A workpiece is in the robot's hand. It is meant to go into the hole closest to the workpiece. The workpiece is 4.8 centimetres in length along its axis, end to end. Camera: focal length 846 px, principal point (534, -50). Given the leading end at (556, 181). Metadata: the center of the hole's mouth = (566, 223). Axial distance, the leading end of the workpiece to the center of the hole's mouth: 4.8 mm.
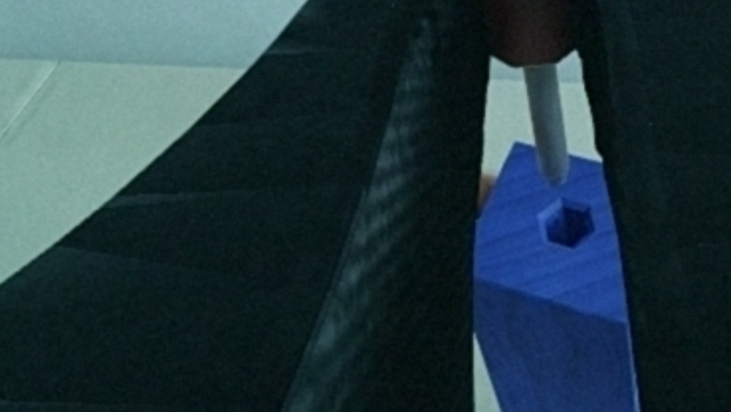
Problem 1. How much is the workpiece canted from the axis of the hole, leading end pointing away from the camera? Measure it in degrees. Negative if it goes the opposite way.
-9.3
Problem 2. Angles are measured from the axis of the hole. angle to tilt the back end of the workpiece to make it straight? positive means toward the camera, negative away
+9.3°
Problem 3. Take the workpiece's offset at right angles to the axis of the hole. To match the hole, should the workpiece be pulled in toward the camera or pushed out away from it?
Pulled in
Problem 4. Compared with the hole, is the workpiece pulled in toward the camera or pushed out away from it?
Pushed out
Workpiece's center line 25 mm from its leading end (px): (534, 31)
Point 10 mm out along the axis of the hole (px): (559, 179)
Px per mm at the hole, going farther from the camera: 6.6
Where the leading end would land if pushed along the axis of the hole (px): (560, 201)
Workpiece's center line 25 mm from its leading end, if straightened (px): (535, 54)
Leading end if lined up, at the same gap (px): (563, 203)
